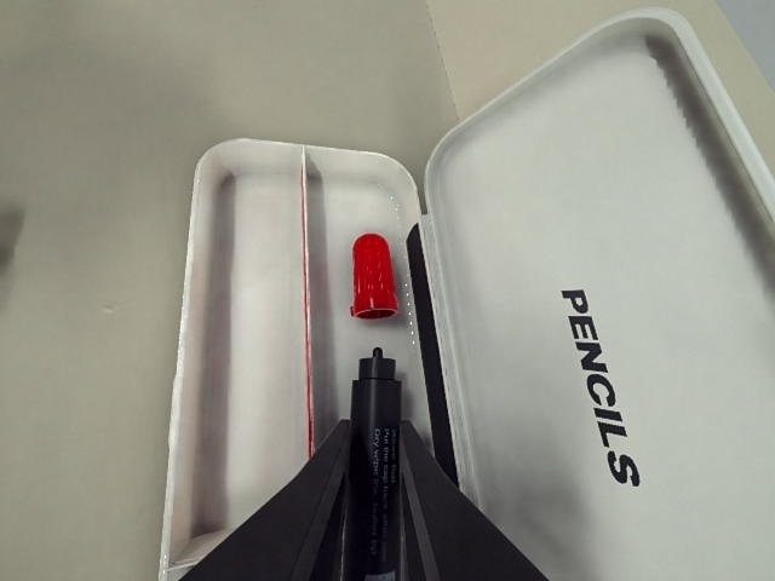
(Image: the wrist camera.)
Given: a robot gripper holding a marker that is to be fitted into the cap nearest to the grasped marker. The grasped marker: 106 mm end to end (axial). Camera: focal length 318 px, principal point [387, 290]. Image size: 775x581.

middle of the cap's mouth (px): [376, 314]
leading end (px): [377, 346]
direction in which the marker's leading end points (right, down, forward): [0.02, -0.94, 0.34]
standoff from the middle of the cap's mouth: 13.0 mm
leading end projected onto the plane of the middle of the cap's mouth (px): [375, 313]
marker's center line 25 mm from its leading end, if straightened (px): [383, 417]
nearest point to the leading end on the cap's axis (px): [379, 347]

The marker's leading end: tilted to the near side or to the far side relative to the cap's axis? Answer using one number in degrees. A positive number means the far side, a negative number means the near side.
2

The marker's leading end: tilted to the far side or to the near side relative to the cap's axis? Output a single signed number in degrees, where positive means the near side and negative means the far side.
-2

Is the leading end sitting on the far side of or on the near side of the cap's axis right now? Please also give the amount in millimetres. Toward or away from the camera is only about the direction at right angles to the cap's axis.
2.3 mm to the near side

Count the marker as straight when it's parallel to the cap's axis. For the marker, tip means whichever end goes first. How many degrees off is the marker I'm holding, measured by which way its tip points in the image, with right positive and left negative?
6°

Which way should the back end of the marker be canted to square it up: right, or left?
It should be canted right.
